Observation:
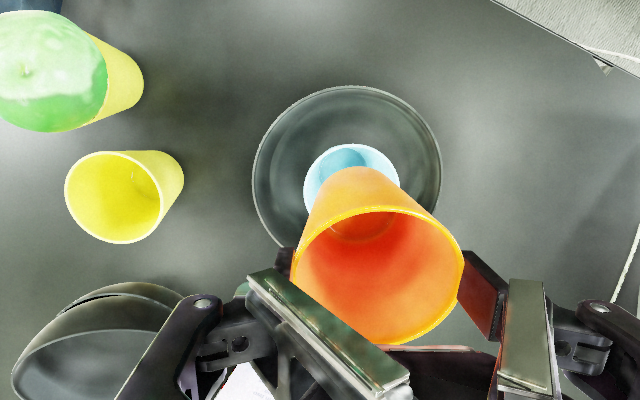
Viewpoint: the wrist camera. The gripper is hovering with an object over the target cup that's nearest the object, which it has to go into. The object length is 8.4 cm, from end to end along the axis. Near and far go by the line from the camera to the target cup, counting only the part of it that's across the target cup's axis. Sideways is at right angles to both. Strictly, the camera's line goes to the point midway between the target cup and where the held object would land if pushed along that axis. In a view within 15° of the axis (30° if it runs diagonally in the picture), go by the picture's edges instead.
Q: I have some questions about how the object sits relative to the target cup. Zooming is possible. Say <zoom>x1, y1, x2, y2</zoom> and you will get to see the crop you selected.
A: <zoom>220, 100, 460, 340</zoom>
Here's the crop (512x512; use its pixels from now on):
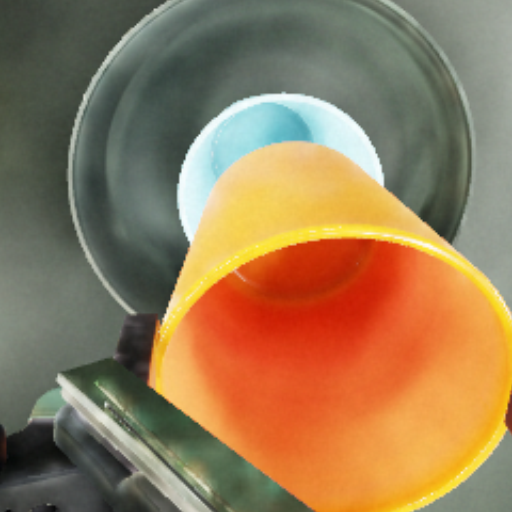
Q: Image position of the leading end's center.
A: [291, 223]
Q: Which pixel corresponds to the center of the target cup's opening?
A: [281, 198]
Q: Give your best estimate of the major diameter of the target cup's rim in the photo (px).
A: 195 px
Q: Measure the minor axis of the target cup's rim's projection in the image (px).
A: 185 px
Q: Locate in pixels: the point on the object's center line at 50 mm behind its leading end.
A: [313, 308]
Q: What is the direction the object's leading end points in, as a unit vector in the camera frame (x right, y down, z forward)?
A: [-0.01, -0.42, 0.91]
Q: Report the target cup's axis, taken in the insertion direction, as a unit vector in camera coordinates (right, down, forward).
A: [-0.03, -0.28, 0.96]
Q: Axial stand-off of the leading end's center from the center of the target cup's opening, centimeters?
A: Unclear from this far: about 3.3 to 6.2 cm. A closer look would settle it.
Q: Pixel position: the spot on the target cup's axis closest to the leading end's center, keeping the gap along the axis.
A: [299, 240]
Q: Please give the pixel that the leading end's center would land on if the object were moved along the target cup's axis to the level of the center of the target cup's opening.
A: [274, 183]
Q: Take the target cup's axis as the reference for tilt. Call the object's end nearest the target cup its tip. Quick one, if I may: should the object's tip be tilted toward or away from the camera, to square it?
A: Away
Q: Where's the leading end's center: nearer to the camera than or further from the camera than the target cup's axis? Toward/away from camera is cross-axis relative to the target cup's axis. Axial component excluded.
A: nearer
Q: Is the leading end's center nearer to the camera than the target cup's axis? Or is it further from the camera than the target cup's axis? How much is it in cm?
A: nearer, 0.6 cm
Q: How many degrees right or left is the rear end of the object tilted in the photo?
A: 3.8° left.
